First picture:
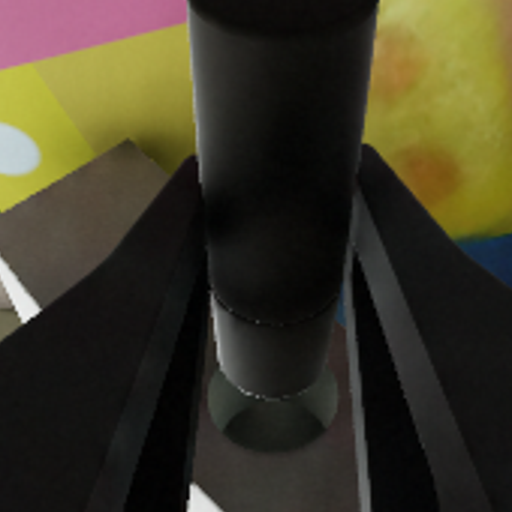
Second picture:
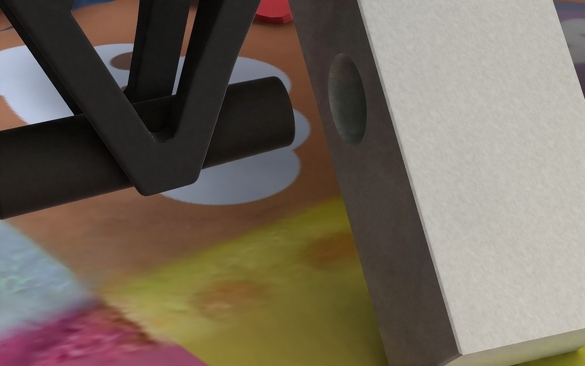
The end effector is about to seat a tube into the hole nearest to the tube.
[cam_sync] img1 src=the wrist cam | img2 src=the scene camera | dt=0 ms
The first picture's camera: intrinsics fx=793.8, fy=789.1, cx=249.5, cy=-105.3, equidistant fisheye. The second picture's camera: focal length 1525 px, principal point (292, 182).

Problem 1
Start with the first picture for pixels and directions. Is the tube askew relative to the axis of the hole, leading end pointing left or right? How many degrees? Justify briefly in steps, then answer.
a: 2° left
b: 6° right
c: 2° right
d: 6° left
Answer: Leading end at (273, 355)
50 mm back along its center line: (279, 147)
If it were straight, that would be at (267, 175)
The difference has a component of 12.5 px right
At about 8.29 px/mm, that's 12.5 / 8.29 = 1.5 mm
Its tail end leans asin(1.5 / 50) = 2° that way, so its leading end points left
Final answer: a
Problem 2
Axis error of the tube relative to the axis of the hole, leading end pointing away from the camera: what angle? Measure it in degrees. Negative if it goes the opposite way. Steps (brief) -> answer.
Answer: If it were straight, the tube would be seen about 26° from end-on
It's seen about 31° from end-on
Its tail end leans 31 - 26 = 5° away from the camera, so its leading end points toward the camera
Final answer: -5
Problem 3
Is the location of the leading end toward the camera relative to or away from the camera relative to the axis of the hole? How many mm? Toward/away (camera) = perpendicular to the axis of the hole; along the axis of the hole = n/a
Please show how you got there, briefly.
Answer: The first picture: leading end at (273, 355), hole at (272, 395)
The second picture: leading end at (283, 110), hole at (346, 100)
Let g be the gap along the axis, d the offset away from the first picture's camera, and s the offset to the right in the first picture
s ≈ 0.2 mm
In the first picture it looks 7.0 mm out along the axis: 0.39 g + 0.92 d = 7.0
In the second picture it looks 16.0 mm out along the axis: 0.92 g + 0.15 d + 0.36 s = 16.0
Solving: g = 17.3 mm, d = 0.3 mm
Final answer: Away, 0.3 mm
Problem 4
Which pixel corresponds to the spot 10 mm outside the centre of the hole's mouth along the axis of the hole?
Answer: (272, 374)
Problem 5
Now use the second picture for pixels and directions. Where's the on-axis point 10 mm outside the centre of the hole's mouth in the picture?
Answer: (310, 105)
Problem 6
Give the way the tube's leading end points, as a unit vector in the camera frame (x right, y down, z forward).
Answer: [0.93, -0.23, 0.28]
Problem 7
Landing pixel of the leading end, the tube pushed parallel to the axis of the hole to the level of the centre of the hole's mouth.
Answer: (346, 101)
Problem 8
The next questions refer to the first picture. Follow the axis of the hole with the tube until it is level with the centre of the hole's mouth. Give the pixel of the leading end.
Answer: (274, 394)
